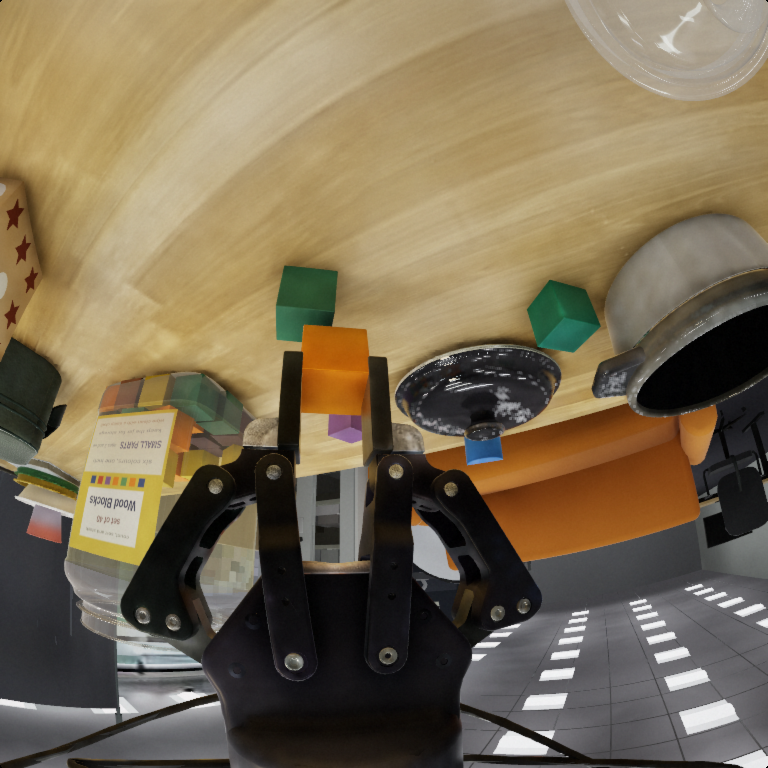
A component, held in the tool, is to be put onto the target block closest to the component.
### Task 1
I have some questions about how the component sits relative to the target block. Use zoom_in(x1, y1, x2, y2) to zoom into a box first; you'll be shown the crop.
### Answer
zoom_in(230, 230, 460, 460)
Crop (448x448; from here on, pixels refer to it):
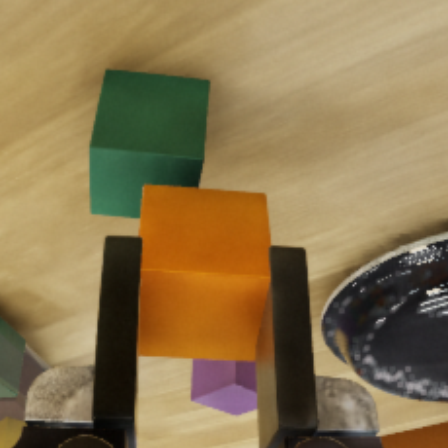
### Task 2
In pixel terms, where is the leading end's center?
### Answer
(199, 232)
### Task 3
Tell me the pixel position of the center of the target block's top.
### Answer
(143, 188)
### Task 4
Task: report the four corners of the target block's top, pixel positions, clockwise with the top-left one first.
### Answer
(87, 147), (205, 159), (192, 225), (89, 215)
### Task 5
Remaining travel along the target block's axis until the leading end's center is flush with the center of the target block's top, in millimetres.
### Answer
11.1 mm
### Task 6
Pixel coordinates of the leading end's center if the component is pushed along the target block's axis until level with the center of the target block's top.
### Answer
(202, 192)
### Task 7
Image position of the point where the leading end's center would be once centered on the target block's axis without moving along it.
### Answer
(138, 228)
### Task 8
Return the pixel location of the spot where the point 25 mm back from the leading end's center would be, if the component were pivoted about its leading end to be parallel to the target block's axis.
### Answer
(193, 333)
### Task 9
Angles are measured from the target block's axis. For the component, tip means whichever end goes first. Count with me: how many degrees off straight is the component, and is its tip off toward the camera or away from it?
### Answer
14 degrees, away from the camera.
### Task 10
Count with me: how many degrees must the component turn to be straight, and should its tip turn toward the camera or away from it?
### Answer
14 degrees, toward the camera.
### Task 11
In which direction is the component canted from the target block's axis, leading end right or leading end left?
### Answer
left
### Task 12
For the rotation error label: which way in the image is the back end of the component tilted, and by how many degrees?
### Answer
Right, 2°
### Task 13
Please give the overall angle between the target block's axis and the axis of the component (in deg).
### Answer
14 degrees
